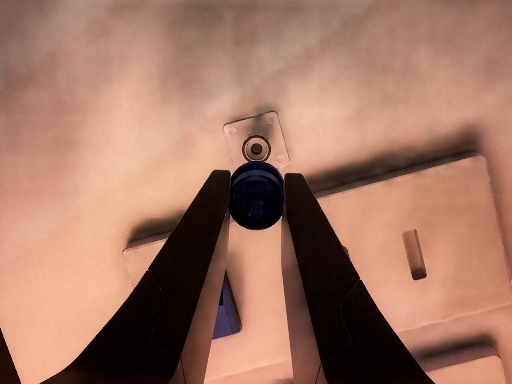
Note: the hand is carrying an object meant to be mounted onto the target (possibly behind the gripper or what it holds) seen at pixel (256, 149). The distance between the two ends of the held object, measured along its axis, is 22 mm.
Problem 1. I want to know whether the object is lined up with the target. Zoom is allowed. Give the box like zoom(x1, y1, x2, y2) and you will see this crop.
zoom(190, 110, 320, 240)
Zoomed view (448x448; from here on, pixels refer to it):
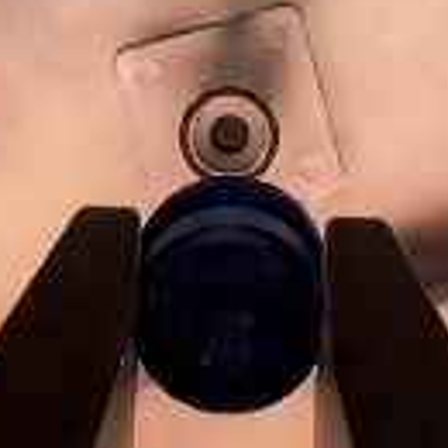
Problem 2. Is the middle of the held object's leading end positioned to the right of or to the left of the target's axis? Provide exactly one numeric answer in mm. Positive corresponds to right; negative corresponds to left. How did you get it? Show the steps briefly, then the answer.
Leading end at (230, 269), target at (229, 137)
Gap along the axis ≈ 20.0 mm
Pushed straight on, it lands at (230, 230)
Its miss has a component of 1.9 px right
Scale that way ≈ 11.9 px/mm
Offset = 1.9 / 11.9 = 0.2 mm
Final answer: 0.2
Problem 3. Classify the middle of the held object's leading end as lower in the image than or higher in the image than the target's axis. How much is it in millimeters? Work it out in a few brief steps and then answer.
Leading end at (230, 269), target at (229, 137)
Gap along the axis ≈ 20.0 mm
Pushed straight on, it lands at (230, 230)
Its miss has a component of 92.5 px toward the bottom of the picture
Scale that way ≈ 11.82 px/mm
Offset = 92.5 / 11.82 = 7.8 mm
Final answer: lower, 7.8 mm
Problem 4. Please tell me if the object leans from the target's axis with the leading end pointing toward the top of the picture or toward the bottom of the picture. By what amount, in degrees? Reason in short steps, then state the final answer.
Leading end at (230, 269)
20 mm back along its center line: (228, 343)
If it were straight, that would be at (229, 322)
The difference has a component of 20.9 px toward the bottom of the picture
At about 15.39 px/mm, that's 20.9 / 15.39 = 1.4 mm
Its rear end leans asin(1.4 / 20) = 4° that way, so its leading end points toward the top of the picture
Final answer: up, 4°
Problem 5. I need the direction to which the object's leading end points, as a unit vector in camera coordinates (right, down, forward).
[0.01, -0.24, 0.97]
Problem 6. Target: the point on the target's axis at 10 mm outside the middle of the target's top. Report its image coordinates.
(228, 150)
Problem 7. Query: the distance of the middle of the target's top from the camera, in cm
15.9 cm
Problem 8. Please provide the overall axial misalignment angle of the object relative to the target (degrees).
4°
